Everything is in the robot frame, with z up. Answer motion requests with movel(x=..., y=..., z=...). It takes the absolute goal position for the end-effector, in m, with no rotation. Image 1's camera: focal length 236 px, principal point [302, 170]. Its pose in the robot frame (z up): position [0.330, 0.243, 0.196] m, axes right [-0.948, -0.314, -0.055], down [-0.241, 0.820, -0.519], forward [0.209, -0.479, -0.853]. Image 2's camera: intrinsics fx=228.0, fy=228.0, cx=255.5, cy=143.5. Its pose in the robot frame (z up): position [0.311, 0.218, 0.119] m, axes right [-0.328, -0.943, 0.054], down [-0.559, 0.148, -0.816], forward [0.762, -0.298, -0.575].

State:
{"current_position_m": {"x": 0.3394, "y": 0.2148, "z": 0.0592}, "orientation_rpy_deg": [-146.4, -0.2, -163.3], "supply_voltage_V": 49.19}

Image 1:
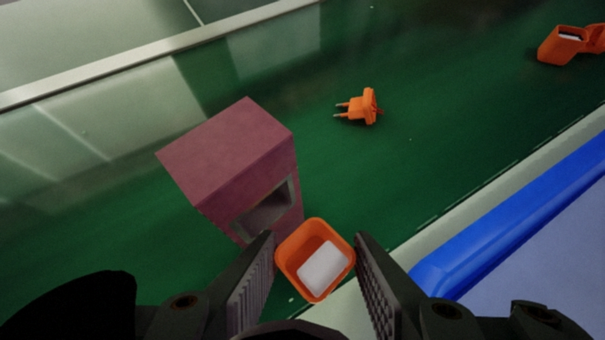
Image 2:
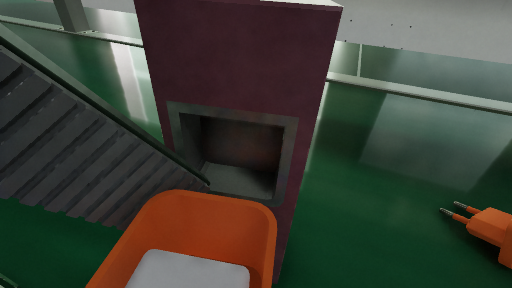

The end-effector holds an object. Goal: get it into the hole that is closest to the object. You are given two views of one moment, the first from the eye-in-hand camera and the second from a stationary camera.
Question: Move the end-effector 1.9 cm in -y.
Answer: movel(x=0.3394, y=0.1958, z=0.0592)
